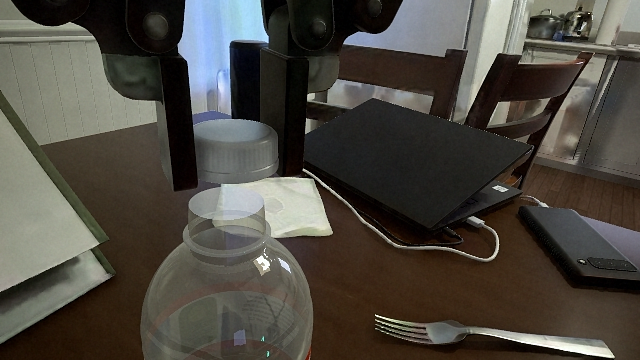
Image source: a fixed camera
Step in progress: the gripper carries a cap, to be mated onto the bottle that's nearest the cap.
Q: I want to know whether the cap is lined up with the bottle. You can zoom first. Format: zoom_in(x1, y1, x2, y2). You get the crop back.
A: zoom_in(140, 80, 330, 270)
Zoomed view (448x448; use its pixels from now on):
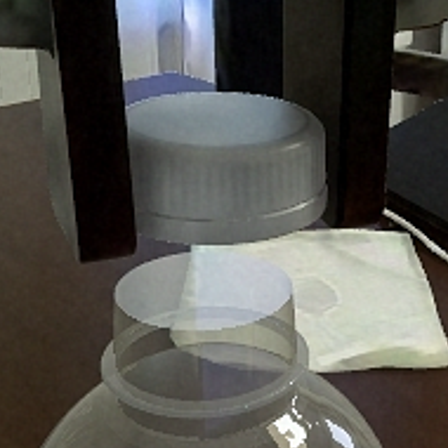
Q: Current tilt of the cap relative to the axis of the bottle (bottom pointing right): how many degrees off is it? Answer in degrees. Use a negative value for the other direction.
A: -0.2
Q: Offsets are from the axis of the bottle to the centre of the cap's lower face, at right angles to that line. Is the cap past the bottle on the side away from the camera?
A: No
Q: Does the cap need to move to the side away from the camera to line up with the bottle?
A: Yes
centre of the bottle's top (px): [205, 287]
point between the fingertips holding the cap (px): [218, 219]
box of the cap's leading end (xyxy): [106, 166, 326, 246]
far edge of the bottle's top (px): [204, 250]
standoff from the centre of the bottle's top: 14 mm
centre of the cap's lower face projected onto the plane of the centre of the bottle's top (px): [221, 292]
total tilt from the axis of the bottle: 0.2°
